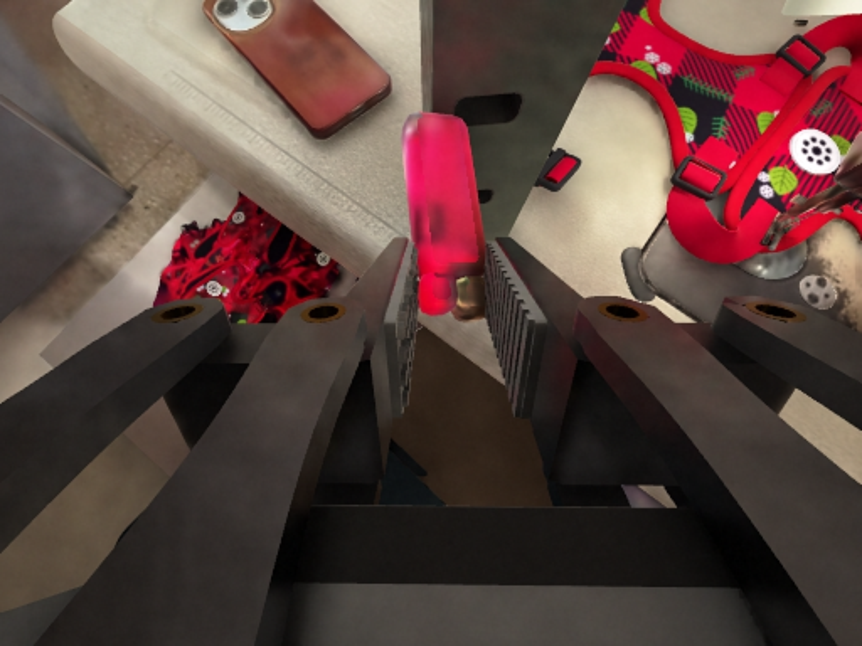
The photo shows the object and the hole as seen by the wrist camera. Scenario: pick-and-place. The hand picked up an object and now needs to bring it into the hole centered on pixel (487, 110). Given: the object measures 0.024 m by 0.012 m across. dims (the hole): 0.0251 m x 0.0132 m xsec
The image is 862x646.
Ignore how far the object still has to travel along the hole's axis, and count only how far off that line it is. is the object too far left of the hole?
yes
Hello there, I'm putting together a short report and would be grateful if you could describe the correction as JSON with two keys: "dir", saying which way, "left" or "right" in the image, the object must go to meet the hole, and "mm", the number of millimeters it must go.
{"dir": "right", "mm": 20.4}
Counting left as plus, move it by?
-20.4 mm
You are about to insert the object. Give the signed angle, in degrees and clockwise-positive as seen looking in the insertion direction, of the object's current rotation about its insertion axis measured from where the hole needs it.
+13°
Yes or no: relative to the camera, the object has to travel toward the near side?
No
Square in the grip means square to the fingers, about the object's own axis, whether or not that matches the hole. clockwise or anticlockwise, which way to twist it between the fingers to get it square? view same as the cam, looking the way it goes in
anticlockwise
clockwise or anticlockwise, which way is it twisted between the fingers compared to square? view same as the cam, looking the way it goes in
clockwise
